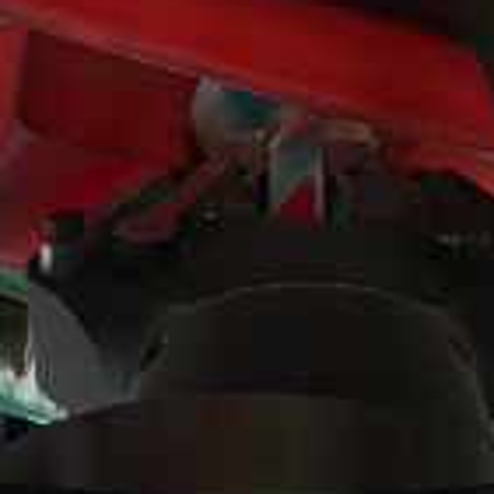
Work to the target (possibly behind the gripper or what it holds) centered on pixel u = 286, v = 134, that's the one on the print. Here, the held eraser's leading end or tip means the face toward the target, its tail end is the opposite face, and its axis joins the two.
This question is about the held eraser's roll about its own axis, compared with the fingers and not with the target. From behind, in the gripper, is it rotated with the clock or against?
with

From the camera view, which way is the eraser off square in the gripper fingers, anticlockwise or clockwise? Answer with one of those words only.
clockwise

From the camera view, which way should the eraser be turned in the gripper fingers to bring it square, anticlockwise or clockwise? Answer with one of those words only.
anticlockwise
